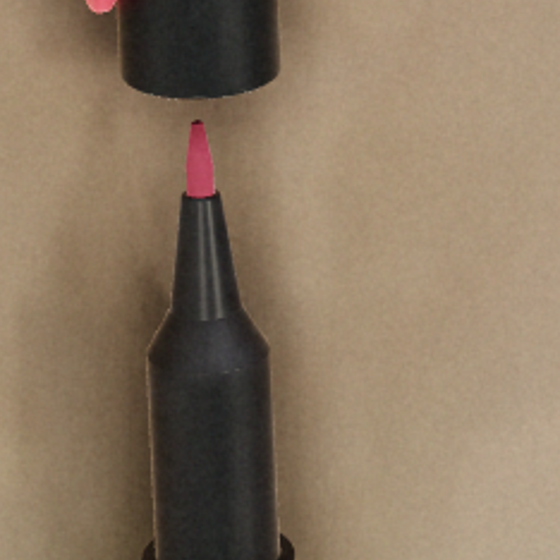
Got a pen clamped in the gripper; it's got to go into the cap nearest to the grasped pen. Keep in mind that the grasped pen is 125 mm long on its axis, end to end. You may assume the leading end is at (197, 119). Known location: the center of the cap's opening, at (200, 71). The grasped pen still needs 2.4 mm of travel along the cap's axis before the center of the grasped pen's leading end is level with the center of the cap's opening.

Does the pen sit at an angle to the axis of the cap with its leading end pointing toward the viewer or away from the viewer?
away
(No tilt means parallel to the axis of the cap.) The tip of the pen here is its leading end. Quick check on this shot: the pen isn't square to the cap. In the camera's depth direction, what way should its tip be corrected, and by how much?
Toward the camera, 6°
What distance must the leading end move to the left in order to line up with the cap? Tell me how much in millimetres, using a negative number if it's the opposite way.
-0.4
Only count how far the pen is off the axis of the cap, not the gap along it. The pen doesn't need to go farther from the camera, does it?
Yes, it does.
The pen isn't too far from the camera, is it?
No, it isn't.
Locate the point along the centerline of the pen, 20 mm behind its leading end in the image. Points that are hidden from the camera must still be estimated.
(210, 400)
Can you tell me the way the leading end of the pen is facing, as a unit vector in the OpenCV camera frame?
[-0.05, -0.96, -0.28]
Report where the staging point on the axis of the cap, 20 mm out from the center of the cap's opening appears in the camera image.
(213, 339)
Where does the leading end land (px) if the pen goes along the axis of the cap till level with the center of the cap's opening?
(195, 85)
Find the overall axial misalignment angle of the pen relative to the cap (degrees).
6
